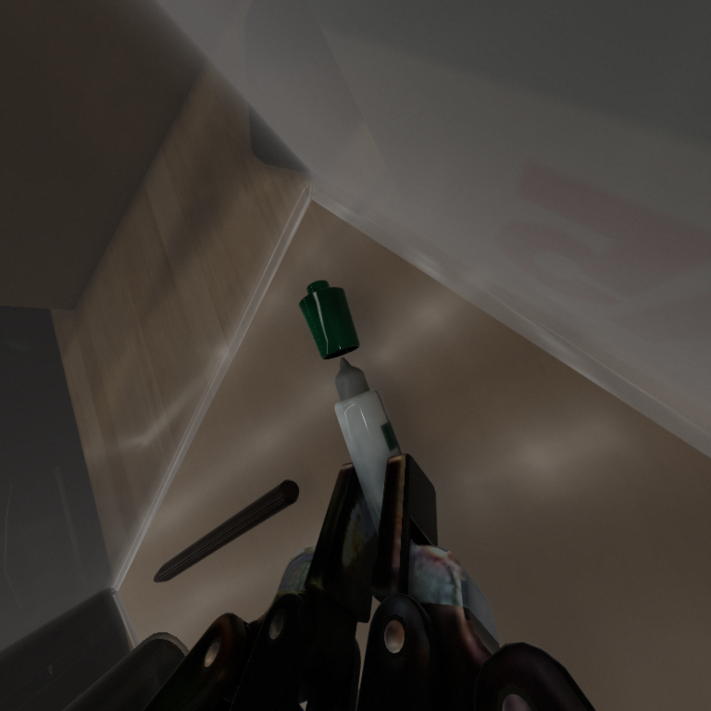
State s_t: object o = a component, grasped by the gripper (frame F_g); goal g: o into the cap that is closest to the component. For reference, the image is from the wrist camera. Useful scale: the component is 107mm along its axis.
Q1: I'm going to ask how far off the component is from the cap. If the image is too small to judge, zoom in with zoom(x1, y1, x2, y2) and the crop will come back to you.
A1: zoom(250, 310, 420, 480)
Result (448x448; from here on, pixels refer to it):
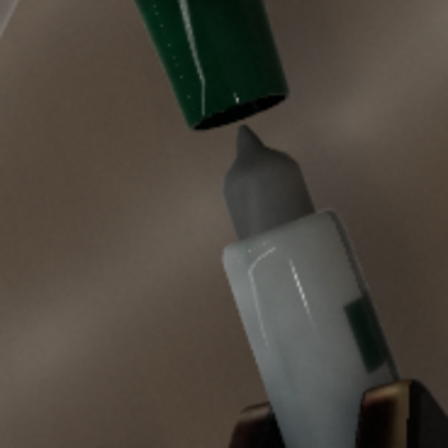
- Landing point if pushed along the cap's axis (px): (238, 115)
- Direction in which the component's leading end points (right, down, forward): [-0.34, -0.93, 0.14]
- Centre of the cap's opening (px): (240, 112)

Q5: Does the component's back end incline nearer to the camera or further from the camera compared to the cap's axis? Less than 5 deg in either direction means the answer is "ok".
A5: ok
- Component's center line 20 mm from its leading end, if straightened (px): (290, 260)
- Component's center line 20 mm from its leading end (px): (290, 260)
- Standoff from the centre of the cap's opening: 1.4 mm
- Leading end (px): (241, 125)

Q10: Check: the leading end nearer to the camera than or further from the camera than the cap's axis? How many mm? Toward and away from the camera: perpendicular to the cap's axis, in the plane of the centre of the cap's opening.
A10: Can't tell exactly from this view: somewhere between 4.0 mm nearer and 6.0 mm further. I'd look again from closer, or from another side.
